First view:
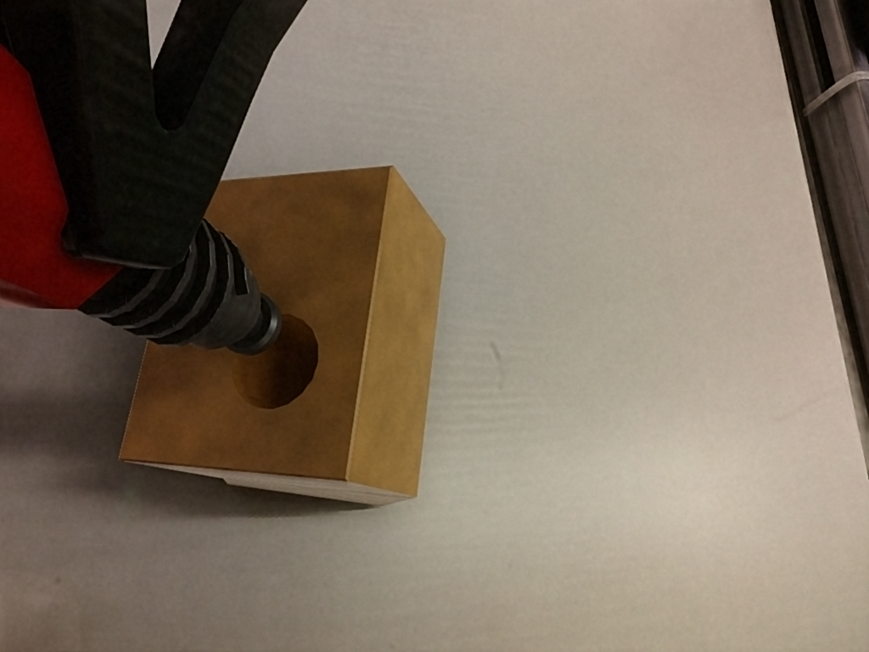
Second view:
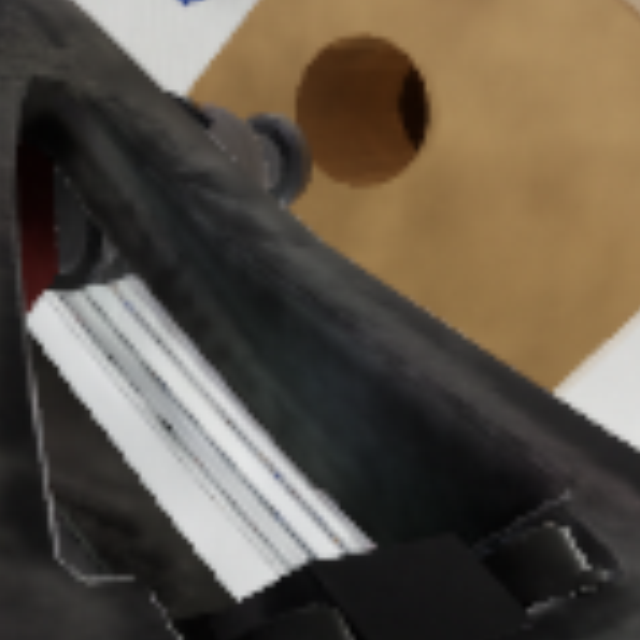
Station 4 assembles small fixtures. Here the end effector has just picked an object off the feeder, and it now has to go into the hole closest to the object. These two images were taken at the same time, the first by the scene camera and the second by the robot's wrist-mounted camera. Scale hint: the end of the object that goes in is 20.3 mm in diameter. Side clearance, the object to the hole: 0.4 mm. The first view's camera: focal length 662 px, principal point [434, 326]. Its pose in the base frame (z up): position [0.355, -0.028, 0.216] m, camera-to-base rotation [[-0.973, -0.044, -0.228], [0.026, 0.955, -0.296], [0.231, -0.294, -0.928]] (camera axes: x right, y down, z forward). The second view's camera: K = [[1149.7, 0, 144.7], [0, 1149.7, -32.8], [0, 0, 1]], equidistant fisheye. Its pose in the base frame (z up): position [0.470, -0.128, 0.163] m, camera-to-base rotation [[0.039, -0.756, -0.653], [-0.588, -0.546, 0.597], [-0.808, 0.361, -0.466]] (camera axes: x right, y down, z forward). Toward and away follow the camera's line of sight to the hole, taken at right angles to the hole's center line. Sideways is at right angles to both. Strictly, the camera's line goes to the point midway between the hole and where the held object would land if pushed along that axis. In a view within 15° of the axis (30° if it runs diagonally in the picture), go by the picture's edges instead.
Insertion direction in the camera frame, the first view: [0.32, 0.31, 0.89]
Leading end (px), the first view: [254, 326]
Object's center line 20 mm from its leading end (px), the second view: [167, 178]
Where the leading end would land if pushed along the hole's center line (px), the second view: [344, 152]
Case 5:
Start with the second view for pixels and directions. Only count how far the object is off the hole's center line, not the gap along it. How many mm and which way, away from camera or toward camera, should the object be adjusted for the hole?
3 mm toward the camera.
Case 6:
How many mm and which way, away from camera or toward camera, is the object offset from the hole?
3 mm away from the camera.
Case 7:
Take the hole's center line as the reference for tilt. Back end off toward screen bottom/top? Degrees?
Toward screen bottom, 2.4°
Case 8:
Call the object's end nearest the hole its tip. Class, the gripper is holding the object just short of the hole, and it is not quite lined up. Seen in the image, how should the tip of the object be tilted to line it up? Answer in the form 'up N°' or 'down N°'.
down 2.4°
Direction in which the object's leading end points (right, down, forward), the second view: [0.70, 0.02, 0.71]
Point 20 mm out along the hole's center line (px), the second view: [280, 115]
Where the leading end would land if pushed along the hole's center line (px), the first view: [299, 350]
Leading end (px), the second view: [276, 160]
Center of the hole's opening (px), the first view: [274, 360]
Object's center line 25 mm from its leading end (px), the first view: [175, 279]
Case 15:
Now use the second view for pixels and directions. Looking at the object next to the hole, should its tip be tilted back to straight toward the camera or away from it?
Its tip should be tilted back away from the camera.
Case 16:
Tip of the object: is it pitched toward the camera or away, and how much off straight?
Toward, 4.8°
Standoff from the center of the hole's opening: 17 mm
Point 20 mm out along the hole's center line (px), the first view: [216, 332]
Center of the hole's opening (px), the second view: [359, 110]
